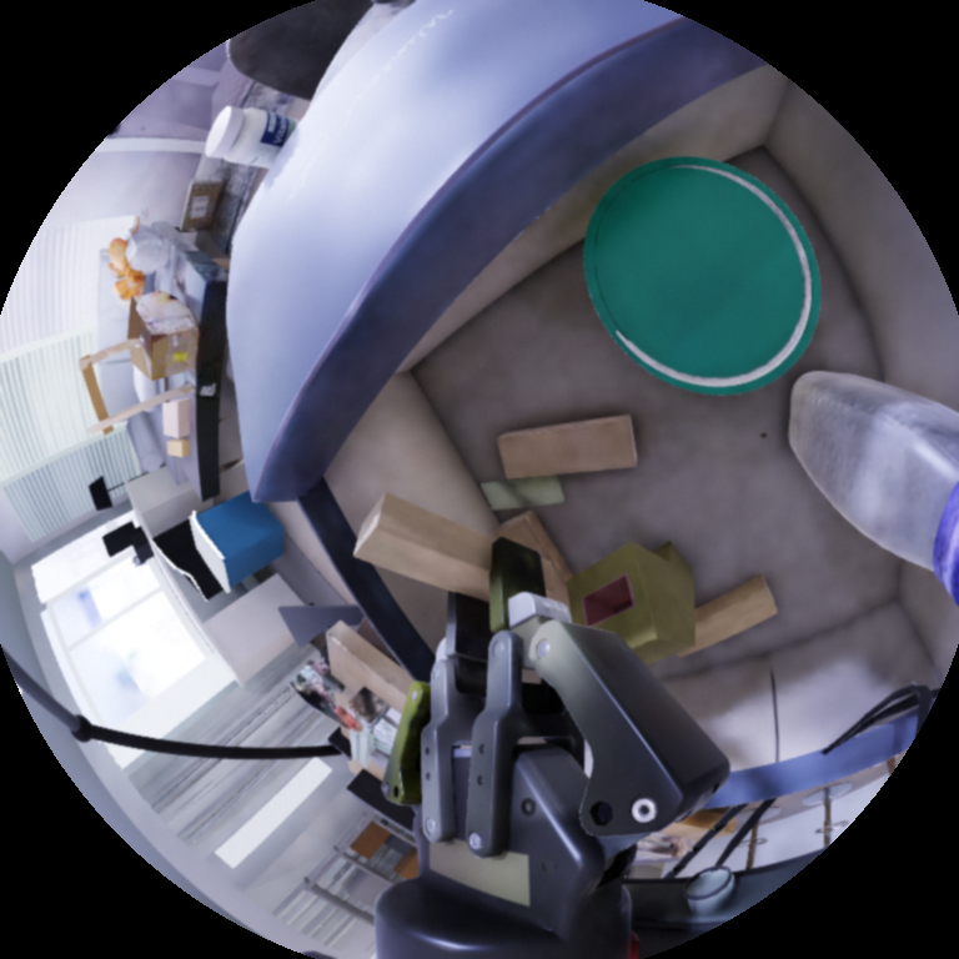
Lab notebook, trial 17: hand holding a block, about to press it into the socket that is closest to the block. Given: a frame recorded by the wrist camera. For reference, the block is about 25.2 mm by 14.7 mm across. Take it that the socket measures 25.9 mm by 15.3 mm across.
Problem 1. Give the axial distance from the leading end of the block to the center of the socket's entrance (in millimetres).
31.7 mm

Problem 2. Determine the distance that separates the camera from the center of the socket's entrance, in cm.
16.6 cm

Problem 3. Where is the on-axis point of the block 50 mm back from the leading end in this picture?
(431, 550)

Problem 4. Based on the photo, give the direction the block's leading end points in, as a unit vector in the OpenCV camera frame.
[0.83, 0.41, 0.39]

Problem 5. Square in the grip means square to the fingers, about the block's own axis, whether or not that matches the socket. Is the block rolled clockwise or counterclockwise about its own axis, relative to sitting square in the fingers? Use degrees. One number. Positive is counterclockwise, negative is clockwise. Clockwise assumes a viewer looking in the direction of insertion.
-6

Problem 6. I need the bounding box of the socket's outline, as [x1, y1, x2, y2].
[583, 574, 633, 626]

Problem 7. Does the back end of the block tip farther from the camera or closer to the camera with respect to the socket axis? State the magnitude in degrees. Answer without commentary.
Farther, 1°

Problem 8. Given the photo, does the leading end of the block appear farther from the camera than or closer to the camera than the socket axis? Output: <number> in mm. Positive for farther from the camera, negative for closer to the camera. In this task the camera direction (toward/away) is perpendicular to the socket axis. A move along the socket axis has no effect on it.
16.1

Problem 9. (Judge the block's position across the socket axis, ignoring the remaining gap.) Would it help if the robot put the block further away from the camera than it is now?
No

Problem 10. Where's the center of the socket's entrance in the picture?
(606, 601)

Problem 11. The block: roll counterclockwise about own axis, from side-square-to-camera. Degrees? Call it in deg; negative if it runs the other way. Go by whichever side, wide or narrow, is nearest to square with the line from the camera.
32

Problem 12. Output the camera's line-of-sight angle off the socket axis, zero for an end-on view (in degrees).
39°

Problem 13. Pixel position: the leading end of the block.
(533, 587)

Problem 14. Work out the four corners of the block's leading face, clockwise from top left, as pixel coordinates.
(514, 582), (552, 561), (554, 592), (514, 610)

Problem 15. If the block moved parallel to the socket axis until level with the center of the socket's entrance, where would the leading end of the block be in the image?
(580, 602)
